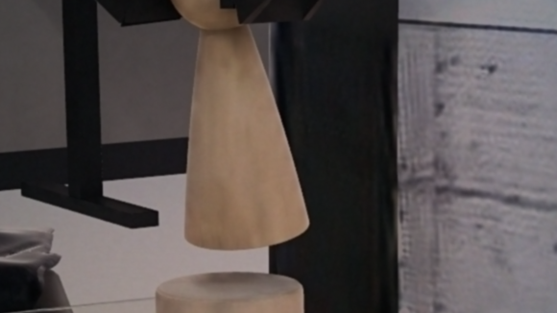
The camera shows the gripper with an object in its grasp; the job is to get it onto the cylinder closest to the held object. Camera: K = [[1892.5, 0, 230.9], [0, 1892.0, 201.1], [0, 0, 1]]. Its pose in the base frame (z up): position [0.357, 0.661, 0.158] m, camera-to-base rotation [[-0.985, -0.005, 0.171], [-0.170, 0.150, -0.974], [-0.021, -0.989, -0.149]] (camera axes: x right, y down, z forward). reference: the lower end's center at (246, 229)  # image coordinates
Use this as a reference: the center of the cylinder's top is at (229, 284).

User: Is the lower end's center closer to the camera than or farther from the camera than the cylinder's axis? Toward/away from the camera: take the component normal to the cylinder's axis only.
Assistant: farther
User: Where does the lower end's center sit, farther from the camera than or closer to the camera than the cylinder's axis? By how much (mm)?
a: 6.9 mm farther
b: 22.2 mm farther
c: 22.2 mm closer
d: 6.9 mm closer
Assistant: a
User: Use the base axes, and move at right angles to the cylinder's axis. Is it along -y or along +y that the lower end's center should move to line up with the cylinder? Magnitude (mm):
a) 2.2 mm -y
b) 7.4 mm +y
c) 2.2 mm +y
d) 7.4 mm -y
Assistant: b
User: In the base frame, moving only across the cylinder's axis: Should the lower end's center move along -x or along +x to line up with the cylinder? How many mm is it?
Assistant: +x, 2.5 mm
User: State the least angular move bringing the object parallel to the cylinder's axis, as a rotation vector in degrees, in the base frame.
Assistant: [9, -3, 0]
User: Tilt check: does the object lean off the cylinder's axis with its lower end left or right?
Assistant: right
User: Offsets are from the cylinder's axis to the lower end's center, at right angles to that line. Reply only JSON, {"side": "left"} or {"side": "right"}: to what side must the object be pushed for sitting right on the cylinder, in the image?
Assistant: {"side": "left"}
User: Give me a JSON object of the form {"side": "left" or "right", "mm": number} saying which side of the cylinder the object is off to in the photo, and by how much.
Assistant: {"side": "right", "mm": 3.7}
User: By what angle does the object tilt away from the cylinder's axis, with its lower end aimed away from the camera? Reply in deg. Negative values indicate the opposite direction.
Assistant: 8.5
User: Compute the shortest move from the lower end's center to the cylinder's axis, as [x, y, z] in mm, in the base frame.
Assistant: [2.5, 7.4, 0.0]
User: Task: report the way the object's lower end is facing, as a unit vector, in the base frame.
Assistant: [-0.06, -0.16, -0.99]
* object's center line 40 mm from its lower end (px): (224, 31)
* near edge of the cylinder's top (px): (229, 298)
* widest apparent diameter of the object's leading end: 125 px
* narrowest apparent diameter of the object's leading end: 38 px
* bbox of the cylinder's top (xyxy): [155, 270, 302, 298]
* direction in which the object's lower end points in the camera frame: [0.11, 0.95, 0.29]
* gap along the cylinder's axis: 9.5 mm
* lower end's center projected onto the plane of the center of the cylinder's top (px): (247, 277)
